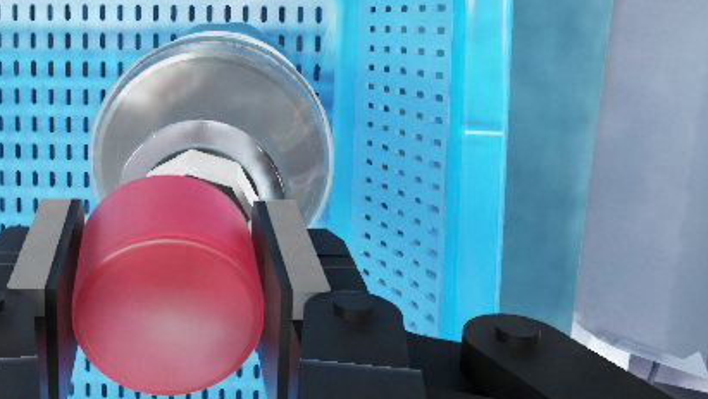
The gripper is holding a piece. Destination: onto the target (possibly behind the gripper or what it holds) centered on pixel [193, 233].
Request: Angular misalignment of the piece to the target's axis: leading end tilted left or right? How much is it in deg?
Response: 9° left
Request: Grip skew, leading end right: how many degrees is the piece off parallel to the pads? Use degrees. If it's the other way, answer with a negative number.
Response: -1
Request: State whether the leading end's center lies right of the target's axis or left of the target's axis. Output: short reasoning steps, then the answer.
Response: Leading end at (166, 252), target at (193, 233)
Gap along the axis ≈ 4.4 mm
Pushed straight on, it lands at (168, 245)
Its miss has a component of 21.0 px left
Scale that way ≈ 5.71 px/mm
Offset = 21.0 / 5.71 = 3.7 mm
=> left
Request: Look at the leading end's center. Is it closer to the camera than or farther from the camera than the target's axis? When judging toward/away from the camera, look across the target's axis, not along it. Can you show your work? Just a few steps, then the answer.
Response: Leading end at (166, 252), target at (193, 233)
Gap along the axis ≈ 4.4 mm
Pushed straight on, it lands at (168, 245)
Its miss has a component of 18.4 px farther from the camera
Scale that way ≈ 5.52 px/mm
Offset = 18.4 / 5.52 = 3.3 mm
=> farther
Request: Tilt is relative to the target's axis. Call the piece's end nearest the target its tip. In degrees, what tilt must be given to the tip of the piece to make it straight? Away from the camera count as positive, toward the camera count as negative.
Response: +12°
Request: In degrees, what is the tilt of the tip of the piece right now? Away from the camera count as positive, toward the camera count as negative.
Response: -12°
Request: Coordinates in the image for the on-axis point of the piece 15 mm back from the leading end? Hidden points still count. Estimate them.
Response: (167, 300)
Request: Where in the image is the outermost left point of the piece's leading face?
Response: (81, 236)
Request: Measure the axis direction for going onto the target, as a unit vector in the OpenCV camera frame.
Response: [0.09, -0.13, 0.99]
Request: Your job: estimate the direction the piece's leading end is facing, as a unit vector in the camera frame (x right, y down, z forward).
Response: [-0.01, -0.37, 0.93]
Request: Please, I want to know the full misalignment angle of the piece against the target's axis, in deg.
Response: 15
